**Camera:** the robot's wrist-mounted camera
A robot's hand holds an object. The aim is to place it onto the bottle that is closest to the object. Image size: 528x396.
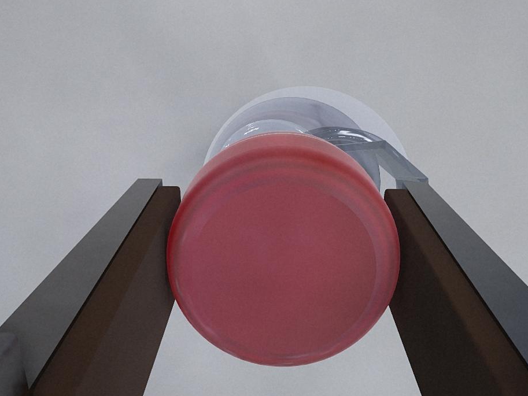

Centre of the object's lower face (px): [281, 227]
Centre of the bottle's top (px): [361, 214]
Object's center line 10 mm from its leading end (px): [282, 250]
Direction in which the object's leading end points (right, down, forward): [0.00, -0.30, 0.95]
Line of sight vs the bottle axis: 16°
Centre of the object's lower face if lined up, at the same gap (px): [370, 218]
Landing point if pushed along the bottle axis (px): [278, 223]

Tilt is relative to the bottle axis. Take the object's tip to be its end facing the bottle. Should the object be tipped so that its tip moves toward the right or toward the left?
Its tip should move toward the left.

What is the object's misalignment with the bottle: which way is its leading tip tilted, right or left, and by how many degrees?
Right, 5 degrees

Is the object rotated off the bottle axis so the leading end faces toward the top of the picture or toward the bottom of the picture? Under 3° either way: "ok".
Up

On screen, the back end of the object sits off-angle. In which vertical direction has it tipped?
Down

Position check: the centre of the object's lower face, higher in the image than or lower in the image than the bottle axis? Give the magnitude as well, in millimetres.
Lower, 1.4 mm
